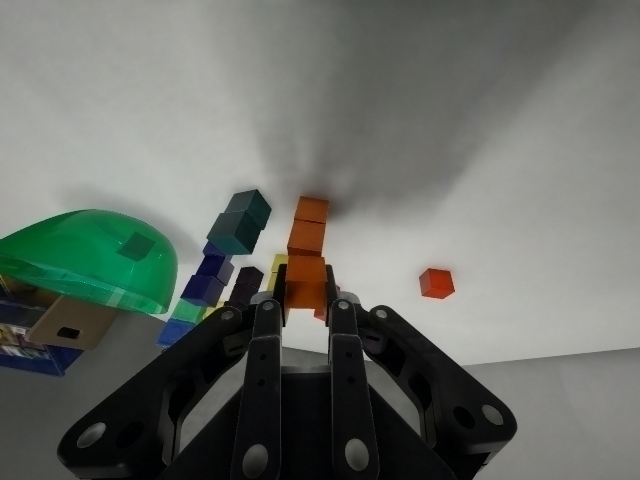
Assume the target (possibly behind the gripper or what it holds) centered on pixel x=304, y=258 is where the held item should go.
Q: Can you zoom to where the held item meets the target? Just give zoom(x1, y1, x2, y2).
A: zoom(240, 220, 340, 320)
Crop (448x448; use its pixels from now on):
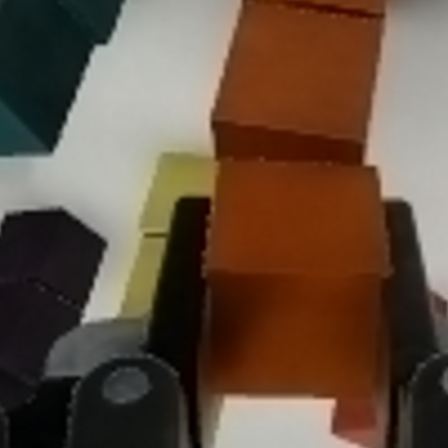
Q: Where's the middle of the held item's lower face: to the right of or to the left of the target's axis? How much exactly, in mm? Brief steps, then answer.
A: Leading end at [294, 222], target at [287, 170]
Gap along the axis ≈ 9.4 mm
Pushed straight on, it lands at [304, 172]
Its miss has a component of 16.9 px to the right
Scale that way ≈ 5.87 px/mm
Offset = 16.9 / 5.87 = 2.9 mm
=> 2.9 mm right
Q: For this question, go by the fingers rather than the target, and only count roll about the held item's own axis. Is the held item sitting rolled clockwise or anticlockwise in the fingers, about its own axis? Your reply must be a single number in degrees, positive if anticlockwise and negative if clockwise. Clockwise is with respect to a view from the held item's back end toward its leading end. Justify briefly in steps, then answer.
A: Across its leading end, its midline runs from [216, 219] to [371, 224]
Square in the fingers, that would run from [216, 221] to [372, 223]
So it's rolled about 2° clockwise
=> -2
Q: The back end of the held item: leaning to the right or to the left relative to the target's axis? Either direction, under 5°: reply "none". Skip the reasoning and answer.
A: right
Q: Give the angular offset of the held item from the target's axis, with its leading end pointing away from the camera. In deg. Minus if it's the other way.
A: +24
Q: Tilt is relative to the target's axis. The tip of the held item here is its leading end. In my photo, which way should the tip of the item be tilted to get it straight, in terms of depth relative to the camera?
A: Toward the camera
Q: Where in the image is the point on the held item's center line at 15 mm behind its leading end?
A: [294, 287]
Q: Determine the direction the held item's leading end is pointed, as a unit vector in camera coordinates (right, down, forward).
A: [-0.05, -0.53, 0.85]
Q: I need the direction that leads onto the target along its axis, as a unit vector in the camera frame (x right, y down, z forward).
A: [0.14, -0.81, 0.57]
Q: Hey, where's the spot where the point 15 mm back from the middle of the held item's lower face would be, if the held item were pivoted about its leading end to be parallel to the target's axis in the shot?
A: [277, 308]
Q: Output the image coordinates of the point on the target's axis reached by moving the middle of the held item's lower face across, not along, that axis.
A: [277, 220]
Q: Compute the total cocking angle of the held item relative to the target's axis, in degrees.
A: 25
